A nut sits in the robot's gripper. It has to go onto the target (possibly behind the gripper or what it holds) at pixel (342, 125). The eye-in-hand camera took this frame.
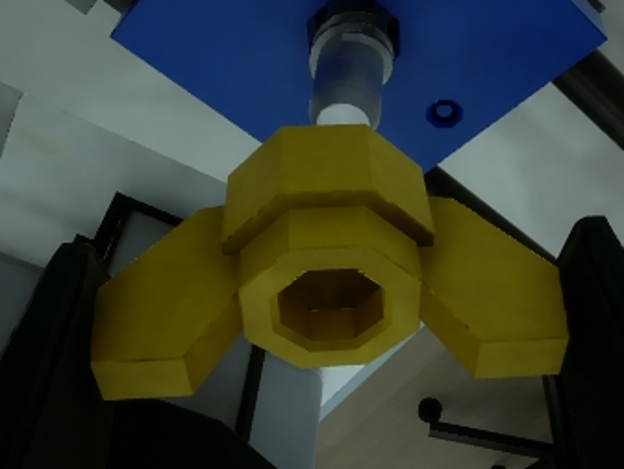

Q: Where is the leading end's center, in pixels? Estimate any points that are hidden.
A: [326, 200]
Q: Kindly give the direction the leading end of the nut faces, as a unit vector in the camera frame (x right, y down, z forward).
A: [-0.07, -0.66, 0.75]
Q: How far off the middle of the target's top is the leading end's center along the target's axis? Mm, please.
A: 30.9 mm
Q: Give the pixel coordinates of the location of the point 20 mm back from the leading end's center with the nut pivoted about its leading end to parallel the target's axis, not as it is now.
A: [314, 283]
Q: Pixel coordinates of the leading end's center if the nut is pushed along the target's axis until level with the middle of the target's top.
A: [340, 100]
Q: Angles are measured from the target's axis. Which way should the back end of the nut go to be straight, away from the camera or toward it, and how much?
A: Away from the camera, 4 degrees.
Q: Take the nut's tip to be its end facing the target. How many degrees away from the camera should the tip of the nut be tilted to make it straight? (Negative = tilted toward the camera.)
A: -4°
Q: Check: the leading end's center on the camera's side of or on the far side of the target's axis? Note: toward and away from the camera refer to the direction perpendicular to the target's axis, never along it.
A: Camera's side
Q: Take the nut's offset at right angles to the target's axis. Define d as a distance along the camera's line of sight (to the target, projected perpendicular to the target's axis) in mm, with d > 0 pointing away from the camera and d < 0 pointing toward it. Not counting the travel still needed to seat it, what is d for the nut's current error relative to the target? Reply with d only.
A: -6.6
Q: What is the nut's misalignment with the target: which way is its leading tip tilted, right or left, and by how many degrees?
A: Left, 7 degrees
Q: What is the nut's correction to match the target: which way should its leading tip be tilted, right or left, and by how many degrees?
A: Right, 7 degrees
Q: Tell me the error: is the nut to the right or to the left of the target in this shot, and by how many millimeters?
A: To the left, 1.2 millimeters
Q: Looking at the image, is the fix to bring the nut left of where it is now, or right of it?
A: The fix is to bring it right.
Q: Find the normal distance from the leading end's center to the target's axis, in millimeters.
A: 6.7
